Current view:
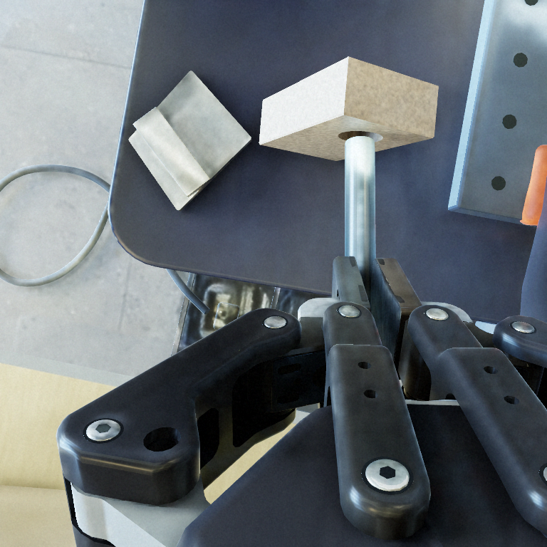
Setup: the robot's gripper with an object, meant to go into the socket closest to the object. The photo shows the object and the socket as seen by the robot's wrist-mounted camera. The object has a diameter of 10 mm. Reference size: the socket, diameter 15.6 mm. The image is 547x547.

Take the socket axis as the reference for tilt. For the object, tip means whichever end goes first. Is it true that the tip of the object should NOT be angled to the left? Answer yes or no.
yes

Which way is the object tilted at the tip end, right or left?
Left

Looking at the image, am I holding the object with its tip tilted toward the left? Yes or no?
Yes

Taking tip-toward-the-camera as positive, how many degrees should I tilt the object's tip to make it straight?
10 degrees

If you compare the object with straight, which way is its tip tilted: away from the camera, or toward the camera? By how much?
Away from the camera, 10 degrees

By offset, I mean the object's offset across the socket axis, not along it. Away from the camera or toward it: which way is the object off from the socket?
toward

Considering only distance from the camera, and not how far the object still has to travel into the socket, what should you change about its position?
Move it farther from the camera
